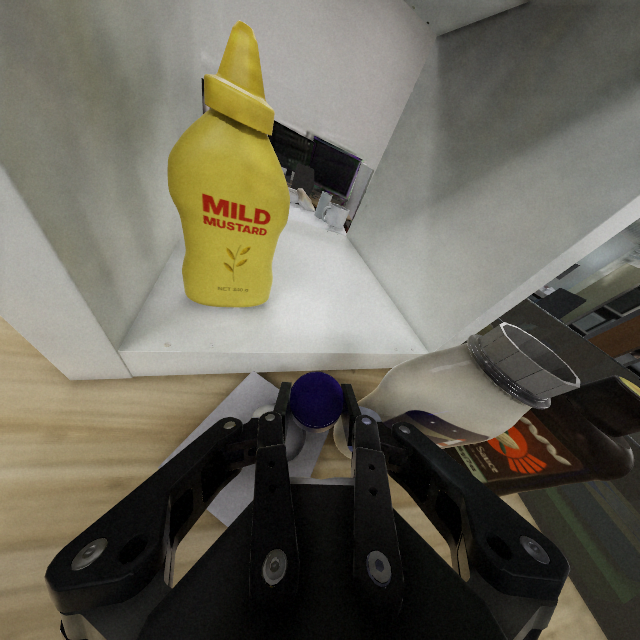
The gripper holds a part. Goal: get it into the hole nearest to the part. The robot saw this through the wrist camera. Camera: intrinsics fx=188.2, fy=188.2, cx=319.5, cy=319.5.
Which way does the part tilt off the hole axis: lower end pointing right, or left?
right
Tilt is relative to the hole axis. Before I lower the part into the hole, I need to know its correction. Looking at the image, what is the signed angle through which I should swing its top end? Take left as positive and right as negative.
-16°
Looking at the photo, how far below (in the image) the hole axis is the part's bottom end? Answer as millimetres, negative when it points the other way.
-11.7
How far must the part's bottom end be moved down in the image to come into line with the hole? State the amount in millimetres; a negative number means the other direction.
11.7
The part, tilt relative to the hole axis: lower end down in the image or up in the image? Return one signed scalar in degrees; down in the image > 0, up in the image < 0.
-6
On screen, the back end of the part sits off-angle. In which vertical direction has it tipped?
Down
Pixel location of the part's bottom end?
x=315, y=403
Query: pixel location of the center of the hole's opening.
x=282, y=432
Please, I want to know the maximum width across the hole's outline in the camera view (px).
56 px
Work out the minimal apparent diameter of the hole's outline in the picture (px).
49 px
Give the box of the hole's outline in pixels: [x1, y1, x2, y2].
[257, 407, 305, 463]
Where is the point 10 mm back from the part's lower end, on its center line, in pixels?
x=316, y=398
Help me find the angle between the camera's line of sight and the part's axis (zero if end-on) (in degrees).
17°
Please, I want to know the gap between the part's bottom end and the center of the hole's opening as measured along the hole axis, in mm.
39.2 mm
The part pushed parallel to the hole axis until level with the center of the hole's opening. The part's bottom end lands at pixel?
x=301, y=420
